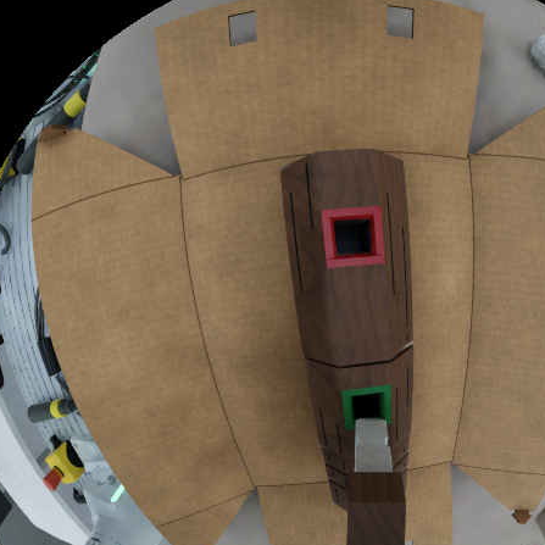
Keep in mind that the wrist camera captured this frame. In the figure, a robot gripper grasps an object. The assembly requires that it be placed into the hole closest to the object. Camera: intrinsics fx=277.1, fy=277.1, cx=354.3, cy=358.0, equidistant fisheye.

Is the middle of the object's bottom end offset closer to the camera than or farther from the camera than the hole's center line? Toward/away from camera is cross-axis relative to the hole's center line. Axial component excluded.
farther
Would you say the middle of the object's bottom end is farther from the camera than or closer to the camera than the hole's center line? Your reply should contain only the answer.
farther
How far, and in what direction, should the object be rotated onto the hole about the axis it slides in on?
6 degrees counterclockwise
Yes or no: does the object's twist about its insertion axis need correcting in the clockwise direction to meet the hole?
No
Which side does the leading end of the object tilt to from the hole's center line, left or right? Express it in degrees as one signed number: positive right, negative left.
7
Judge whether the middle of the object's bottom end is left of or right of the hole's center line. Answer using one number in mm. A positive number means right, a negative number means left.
-1
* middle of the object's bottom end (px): (369, 426)
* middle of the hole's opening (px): (367, 408)
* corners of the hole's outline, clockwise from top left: (350, 396), (383, 392), (383, 419), (352, 423)
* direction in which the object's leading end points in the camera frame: [0.01, -0.41, 0.91]
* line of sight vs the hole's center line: 35°
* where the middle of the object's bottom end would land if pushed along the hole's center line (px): (366, 416)
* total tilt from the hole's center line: 7°
